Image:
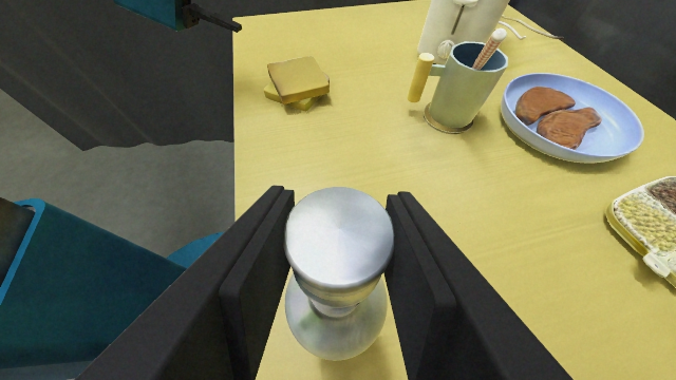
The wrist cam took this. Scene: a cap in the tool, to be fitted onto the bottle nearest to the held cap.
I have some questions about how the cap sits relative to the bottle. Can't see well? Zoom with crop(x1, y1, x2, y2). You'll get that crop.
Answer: crop(260, 200, 420, 360)
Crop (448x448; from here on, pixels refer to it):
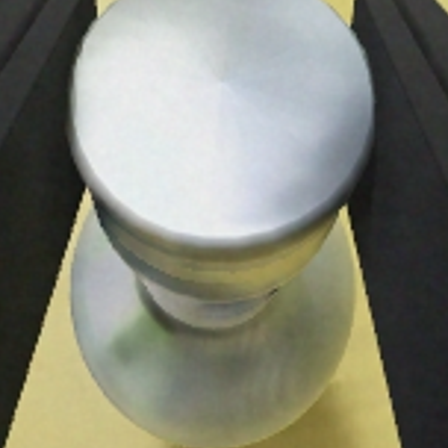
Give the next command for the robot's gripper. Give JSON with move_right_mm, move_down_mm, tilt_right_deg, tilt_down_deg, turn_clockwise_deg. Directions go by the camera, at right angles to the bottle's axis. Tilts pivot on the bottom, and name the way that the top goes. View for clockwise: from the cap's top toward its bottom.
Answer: {"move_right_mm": -0.4, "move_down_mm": -0.1, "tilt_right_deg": -1, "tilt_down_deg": 5, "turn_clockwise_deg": 0}
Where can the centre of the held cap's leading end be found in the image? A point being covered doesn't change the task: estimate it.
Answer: (216, 170)
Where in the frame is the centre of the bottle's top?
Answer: (213, 217)
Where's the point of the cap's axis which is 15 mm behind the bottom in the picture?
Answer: (220, 116)
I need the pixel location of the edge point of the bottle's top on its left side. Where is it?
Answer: (123, 217)
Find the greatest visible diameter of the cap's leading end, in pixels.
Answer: 246
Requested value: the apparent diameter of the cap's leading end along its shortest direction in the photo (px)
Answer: 241
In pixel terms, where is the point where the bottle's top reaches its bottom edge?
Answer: (213, 318)
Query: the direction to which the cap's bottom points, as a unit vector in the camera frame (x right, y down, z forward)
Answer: [-0.02, 0.60, 0.80]
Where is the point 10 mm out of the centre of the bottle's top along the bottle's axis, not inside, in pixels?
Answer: (213, 201)
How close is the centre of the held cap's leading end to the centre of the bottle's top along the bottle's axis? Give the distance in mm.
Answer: Unclear from nearly end-on: probably 20 to 32 mm. A look from the side would help.
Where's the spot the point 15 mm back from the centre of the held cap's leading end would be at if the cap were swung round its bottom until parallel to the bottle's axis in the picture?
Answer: (217, 127)
